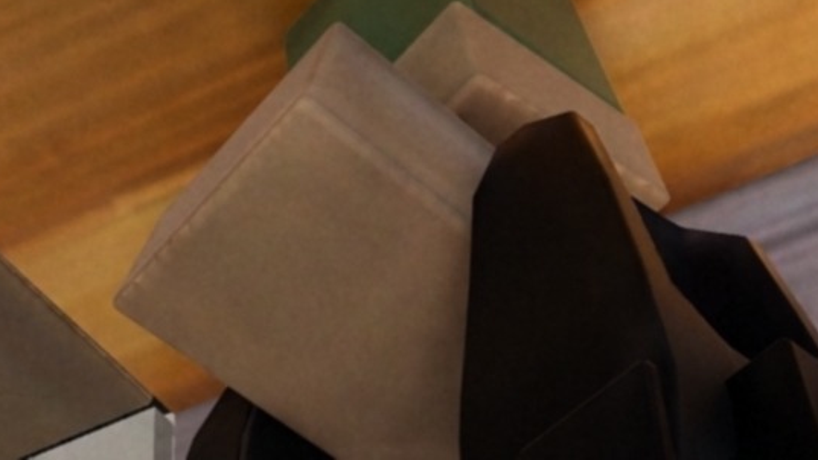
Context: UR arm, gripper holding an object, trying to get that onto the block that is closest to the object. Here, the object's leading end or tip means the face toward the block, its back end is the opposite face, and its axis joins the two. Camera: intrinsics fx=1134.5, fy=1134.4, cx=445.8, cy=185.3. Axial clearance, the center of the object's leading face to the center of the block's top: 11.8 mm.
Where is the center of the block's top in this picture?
x=488, y=229

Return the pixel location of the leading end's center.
x=485, y=304

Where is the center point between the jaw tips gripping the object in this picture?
x=456, y=315

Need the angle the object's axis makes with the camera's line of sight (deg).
38°

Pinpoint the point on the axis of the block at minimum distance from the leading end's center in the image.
x=511, y=311

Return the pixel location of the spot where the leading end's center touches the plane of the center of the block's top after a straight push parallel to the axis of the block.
x=464, y=222

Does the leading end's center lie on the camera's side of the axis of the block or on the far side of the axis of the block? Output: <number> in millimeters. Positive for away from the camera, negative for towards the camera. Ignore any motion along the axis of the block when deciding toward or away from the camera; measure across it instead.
-2

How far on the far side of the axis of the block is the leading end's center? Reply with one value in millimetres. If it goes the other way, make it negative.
-2

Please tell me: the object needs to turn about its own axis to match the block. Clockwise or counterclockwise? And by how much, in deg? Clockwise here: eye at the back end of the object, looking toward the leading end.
Clockwise, 1°

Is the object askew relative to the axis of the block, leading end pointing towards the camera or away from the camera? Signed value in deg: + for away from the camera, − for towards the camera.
13

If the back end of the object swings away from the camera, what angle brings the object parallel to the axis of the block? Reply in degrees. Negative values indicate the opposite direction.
13

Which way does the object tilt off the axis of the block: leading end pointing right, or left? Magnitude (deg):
Right, 13°

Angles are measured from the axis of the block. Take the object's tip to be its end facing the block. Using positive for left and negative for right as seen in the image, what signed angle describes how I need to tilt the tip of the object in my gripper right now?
13°
